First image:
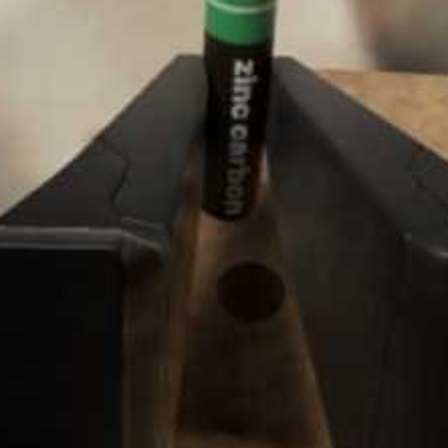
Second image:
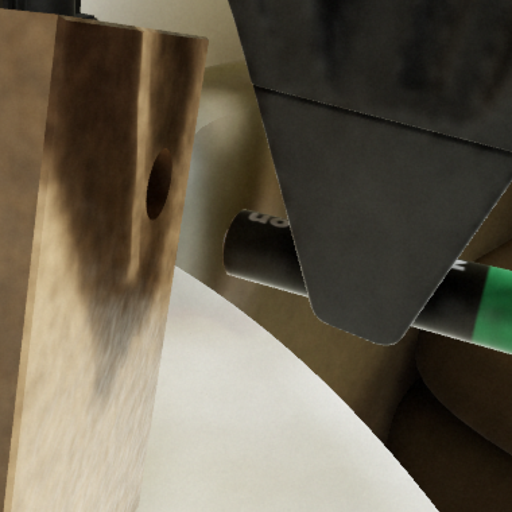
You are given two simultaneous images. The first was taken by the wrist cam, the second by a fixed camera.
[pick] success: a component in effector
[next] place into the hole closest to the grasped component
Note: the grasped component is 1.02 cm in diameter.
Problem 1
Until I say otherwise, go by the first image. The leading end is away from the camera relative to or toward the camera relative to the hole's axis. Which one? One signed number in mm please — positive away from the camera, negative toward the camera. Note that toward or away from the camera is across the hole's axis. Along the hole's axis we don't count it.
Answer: 7.9
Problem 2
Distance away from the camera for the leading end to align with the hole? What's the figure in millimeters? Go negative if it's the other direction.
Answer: -7.9
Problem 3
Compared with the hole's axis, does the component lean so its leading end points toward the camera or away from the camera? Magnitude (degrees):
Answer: away, 1°
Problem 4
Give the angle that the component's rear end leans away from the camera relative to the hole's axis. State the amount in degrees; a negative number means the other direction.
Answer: -1
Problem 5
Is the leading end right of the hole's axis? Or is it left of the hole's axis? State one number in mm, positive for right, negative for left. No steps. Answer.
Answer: -2.7
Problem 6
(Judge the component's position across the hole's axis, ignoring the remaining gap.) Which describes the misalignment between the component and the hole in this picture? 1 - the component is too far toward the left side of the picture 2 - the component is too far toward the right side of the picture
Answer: 1
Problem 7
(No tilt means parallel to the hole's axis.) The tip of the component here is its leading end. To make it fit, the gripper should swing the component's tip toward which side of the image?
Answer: Right
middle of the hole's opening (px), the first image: (250, 291)
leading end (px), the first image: (227, 204)
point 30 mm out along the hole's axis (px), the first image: (240, 141)
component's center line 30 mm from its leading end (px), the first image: (237, 51)
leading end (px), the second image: (227, 239)
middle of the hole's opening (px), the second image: (159, 184)
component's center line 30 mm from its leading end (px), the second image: (441, 294)
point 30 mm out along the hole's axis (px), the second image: (369, 226)
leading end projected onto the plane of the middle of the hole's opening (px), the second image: (162, 224)
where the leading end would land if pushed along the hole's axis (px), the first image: (231, 251)
